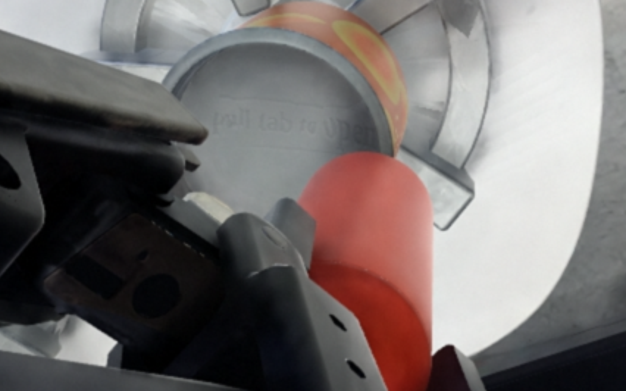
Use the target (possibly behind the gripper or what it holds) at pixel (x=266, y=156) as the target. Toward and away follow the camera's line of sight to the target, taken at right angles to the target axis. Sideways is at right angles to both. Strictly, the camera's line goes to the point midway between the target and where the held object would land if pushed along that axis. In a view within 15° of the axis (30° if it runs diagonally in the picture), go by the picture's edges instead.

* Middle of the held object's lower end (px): (365, 216)
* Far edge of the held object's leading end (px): (337, 271)
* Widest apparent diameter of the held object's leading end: 134 px
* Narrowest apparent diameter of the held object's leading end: 127 px
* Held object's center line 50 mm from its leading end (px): (346, 287)
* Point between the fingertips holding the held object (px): (342, 318)
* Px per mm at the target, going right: 3.9
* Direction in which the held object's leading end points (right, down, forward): [0.14, -0.32, 0.94]
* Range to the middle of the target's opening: 24.0 cm
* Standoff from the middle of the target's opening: 6.1 mm
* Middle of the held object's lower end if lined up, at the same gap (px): (261, 163)
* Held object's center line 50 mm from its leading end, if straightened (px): (339, 303)
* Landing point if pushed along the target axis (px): (368, 207)
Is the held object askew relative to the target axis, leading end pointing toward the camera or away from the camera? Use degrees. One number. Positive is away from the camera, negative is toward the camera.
+4.6
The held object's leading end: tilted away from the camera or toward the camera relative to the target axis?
Away
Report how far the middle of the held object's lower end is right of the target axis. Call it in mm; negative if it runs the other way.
+29.5
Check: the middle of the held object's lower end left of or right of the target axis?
Right
